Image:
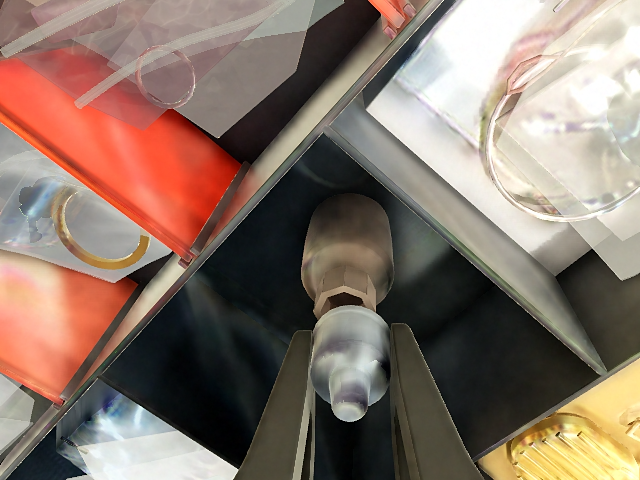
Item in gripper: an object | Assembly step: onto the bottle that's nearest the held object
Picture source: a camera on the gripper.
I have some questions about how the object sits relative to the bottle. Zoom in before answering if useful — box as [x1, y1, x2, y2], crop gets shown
[240, 240, 480, 480]
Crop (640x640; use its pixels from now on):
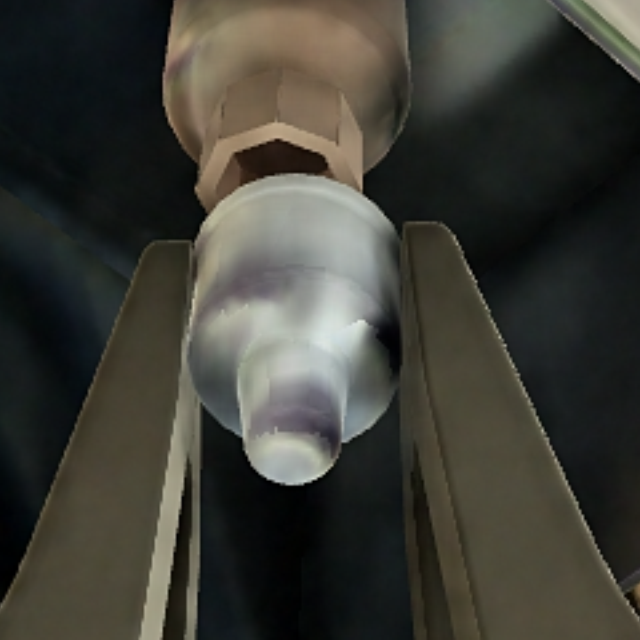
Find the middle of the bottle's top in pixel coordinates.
(278, 192)
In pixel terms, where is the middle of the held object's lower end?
(299, 265)
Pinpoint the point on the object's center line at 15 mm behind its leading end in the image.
(295, 387)
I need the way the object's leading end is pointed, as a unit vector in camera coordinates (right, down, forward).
[0.07, -0.40, 0.91]
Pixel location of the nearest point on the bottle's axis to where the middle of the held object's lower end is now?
(277, 201)
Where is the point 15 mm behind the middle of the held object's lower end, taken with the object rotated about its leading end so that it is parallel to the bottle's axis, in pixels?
(292, 400)
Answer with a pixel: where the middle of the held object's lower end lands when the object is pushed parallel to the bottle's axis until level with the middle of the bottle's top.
(300, 256)
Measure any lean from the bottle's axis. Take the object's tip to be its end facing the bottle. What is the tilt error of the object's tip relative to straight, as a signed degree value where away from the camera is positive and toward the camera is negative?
+4°
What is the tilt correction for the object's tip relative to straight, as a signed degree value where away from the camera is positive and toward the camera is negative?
-4°
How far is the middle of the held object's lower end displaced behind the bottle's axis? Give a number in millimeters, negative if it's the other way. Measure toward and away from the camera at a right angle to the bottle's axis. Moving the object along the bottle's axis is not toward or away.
5.9
